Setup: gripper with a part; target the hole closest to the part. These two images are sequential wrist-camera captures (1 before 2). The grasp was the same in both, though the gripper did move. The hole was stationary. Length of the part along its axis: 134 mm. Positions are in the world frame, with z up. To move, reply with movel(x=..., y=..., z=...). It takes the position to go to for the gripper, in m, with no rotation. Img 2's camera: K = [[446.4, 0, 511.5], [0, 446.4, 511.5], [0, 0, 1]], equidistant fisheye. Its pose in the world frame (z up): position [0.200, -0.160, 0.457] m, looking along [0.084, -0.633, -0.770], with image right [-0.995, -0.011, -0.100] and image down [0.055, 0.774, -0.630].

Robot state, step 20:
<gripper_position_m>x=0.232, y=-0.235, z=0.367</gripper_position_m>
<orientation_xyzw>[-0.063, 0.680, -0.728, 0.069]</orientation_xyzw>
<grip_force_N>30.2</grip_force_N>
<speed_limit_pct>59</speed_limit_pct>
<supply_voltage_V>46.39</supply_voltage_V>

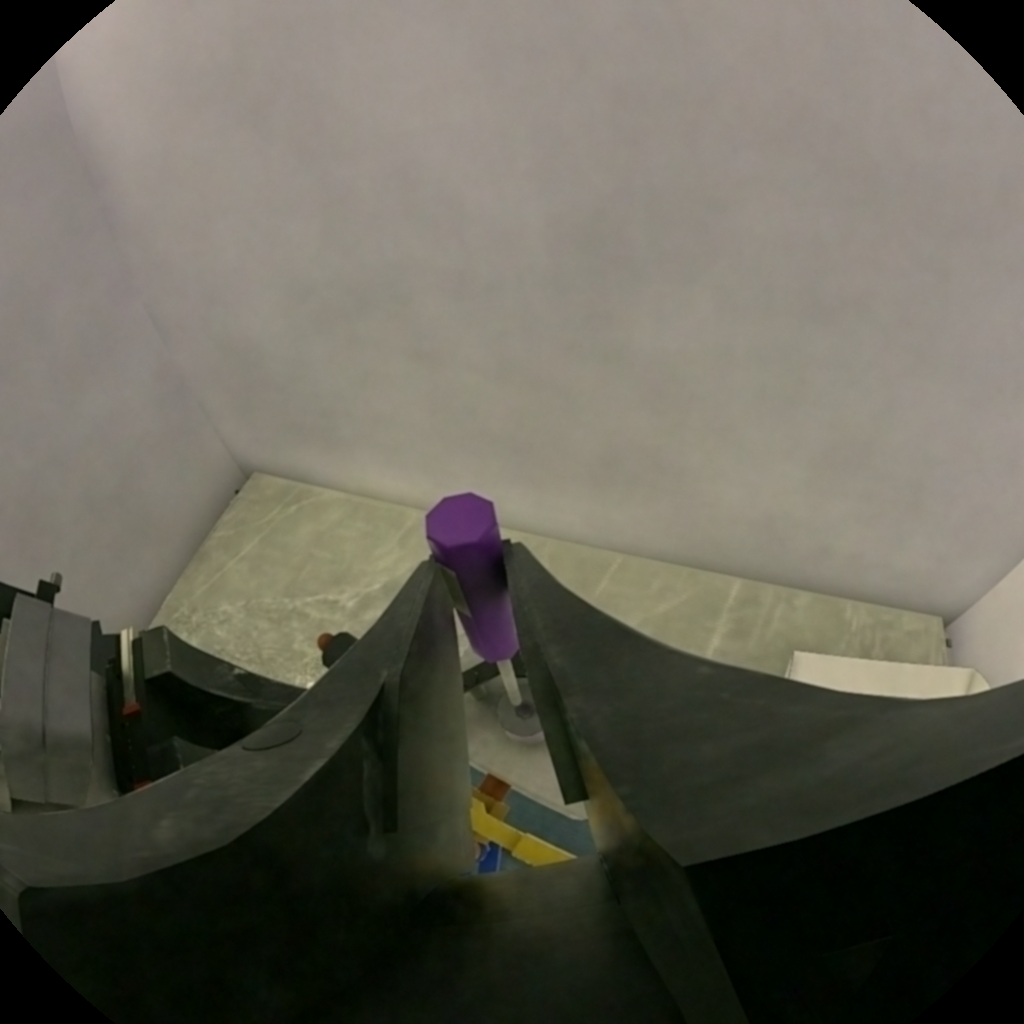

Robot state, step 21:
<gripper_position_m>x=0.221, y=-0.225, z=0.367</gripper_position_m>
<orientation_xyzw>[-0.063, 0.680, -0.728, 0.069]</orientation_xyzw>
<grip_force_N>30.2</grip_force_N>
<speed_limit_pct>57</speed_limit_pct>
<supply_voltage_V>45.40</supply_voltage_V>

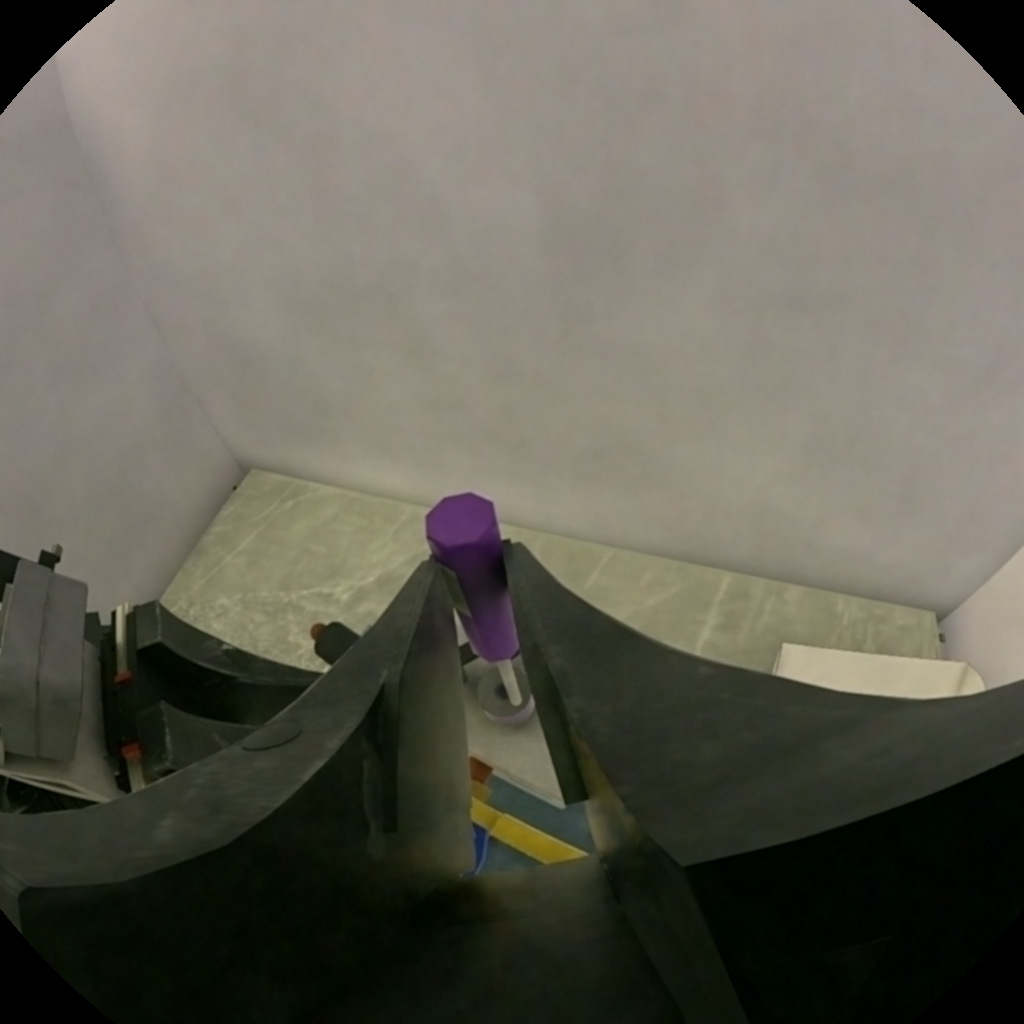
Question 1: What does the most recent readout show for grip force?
30.2 N

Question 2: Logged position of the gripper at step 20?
x=0.232, y=-0.235, z=0.367

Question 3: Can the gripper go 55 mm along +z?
movel(x=0.221, y=-0.225, z=0.422)
